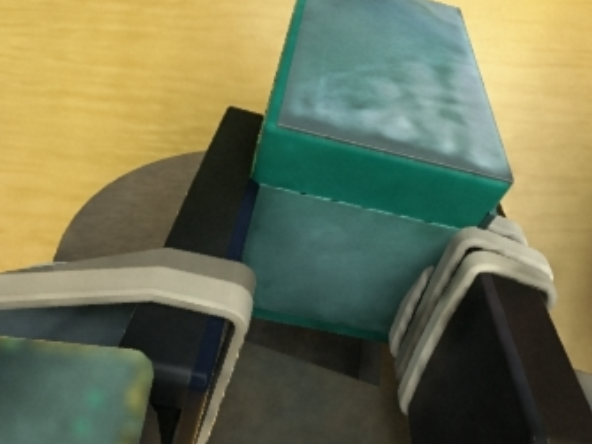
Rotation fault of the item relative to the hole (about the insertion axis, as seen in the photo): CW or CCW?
CCW

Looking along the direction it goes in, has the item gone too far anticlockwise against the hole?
Yes

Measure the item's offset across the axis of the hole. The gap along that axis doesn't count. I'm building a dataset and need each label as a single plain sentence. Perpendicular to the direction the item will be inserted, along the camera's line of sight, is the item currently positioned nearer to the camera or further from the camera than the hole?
It is positioned further from the camera.

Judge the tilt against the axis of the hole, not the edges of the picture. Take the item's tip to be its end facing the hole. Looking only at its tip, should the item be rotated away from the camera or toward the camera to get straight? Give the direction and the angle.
Toward the camera, 16°

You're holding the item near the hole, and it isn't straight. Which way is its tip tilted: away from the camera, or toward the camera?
away

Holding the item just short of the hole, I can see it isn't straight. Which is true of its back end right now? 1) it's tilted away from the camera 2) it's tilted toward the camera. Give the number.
2
